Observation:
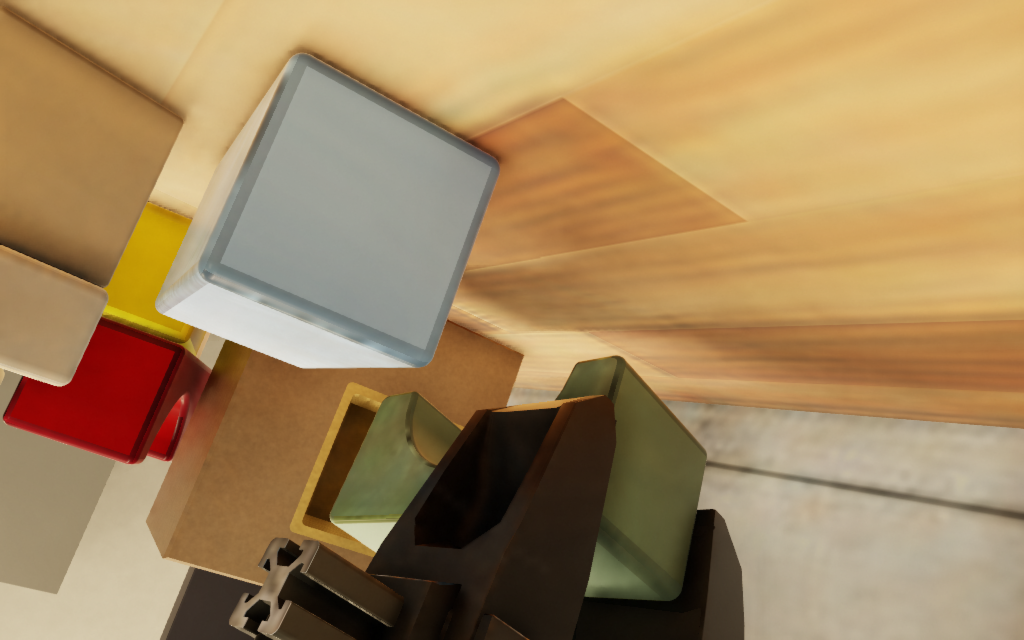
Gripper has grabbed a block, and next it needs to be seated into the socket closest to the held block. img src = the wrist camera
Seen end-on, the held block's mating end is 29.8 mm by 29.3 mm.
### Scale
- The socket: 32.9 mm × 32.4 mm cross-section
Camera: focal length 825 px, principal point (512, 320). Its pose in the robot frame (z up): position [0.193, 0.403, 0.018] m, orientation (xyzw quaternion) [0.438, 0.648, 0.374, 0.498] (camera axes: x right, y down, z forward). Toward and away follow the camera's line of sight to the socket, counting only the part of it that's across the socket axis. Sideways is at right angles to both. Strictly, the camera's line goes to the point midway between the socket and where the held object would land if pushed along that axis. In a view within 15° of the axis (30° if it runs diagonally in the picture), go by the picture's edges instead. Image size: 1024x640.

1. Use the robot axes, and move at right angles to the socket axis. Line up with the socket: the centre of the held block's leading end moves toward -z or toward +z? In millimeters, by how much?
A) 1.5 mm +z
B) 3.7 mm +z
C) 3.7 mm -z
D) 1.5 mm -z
D
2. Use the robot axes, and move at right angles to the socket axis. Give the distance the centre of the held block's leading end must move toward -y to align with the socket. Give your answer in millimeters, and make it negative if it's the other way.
-6.3
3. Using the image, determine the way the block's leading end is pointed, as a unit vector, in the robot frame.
[0.74, -0.61, 0.26]
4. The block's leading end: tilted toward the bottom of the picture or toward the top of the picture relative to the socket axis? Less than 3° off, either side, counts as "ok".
Down
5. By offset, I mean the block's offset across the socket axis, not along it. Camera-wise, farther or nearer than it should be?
Nearer
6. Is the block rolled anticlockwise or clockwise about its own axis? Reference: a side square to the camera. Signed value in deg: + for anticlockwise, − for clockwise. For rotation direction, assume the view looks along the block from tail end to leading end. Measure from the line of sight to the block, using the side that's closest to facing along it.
-32
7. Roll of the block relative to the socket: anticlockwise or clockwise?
Clockwise
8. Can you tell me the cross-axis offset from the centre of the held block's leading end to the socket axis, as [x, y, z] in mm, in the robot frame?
[2.6, 6.3, -1.5]
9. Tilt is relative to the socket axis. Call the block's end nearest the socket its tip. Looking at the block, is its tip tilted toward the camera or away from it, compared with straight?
toward
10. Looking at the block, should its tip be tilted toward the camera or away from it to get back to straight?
away
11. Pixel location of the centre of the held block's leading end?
(403, 492)
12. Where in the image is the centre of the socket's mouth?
(389, 478)
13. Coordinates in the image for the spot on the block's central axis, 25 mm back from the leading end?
(492, 486)
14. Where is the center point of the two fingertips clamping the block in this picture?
(616, 471)
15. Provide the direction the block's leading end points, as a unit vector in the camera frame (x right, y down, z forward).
[-0.75, 0.18, 0.64]
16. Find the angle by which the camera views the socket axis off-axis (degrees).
21°
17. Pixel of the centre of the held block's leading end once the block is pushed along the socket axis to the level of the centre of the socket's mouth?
(361, 476)
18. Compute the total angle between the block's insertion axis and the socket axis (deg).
23°
